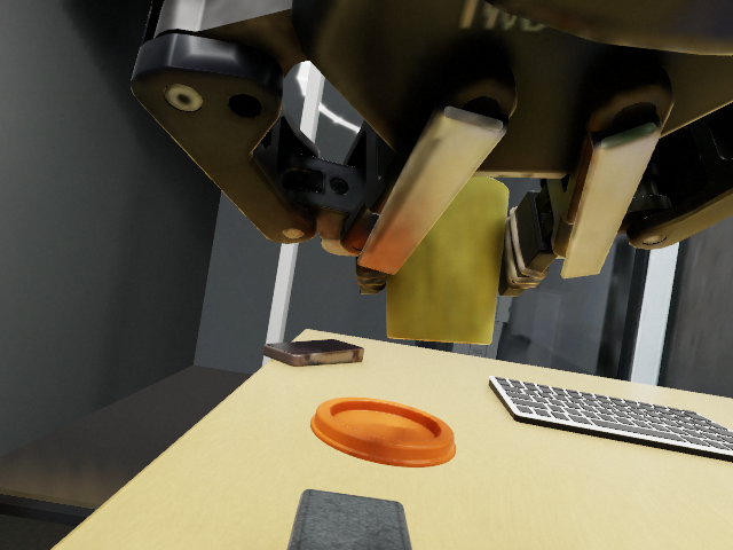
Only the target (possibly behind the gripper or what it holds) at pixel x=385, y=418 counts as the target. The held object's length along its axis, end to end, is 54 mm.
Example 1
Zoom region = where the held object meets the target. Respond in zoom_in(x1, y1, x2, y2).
zoom_in(220, 110, 620, 510)
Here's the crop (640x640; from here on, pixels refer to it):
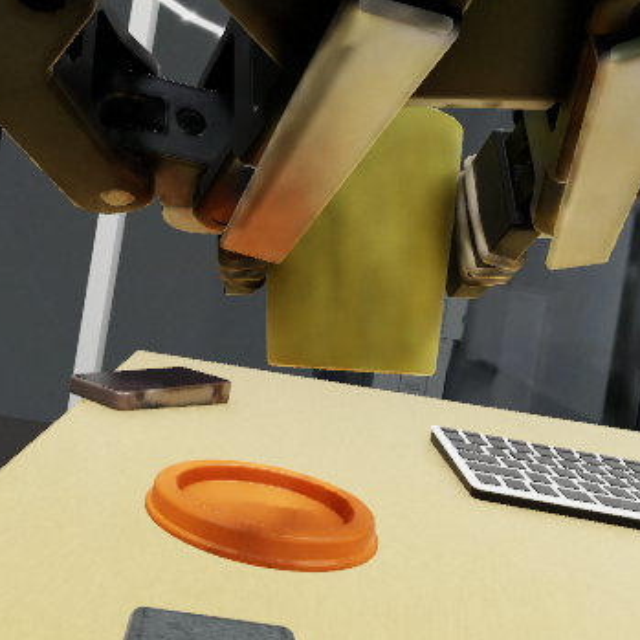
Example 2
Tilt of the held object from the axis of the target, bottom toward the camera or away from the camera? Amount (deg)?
Toward, 8°
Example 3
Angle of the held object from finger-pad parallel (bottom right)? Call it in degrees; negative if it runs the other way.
-3
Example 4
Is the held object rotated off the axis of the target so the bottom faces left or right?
Right
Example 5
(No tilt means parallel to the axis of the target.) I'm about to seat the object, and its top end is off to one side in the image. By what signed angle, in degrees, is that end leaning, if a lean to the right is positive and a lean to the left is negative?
-6°
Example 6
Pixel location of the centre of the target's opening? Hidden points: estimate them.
(265, 494)
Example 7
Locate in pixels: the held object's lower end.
(349, 370)
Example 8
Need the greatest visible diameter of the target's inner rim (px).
177 px
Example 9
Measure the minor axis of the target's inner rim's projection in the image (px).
54 px
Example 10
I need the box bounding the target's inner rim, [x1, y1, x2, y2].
[178, 465, 352, 529]
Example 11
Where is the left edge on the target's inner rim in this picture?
(178, 476)
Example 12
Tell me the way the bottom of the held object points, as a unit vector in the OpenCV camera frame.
[-0.07, 0.99, -0.14]
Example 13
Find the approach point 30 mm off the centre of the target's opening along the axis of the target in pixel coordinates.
(286, 361)
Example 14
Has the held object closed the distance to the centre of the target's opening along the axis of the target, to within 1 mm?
No
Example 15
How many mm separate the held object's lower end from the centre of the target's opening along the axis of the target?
30.5 mm
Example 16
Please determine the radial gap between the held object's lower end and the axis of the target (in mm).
13.9 mm
